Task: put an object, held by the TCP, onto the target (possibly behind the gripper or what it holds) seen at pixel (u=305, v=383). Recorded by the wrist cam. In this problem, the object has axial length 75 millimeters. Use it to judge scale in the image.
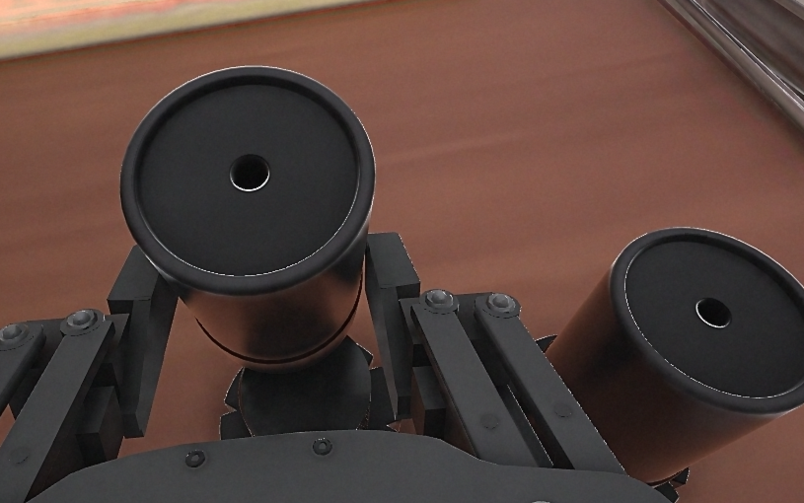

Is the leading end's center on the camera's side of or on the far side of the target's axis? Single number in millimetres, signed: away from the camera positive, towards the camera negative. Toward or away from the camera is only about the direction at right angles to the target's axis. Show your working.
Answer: Leading end at (280, 292), target at (305, 383)
Gap along the axis ≈ 9.7 mm
Pushed straight on, it lands at (283, 308)
Its miss has a component of 78.0 px away from the camera
Scale that way ≈ 3.42 px/mm
Offset = 78.0 / 3.42 = 22.8 mm
Answer: 22.8
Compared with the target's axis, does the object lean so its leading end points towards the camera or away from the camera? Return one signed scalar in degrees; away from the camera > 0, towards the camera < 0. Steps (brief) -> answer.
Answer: If it were straight, the object would be seen about 29° from end-on
It's seen about 15° from end-on
Its top leans 29 - 15 = 14° towards the camera, so its leading end points away from the camera
Answer: 14
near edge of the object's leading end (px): (296, 372)
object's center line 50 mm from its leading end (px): (263, 225)
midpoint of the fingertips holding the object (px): (270, 270)
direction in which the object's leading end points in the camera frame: [-0.02, 0.43, 0.90]
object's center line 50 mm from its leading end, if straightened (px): (256, 177)
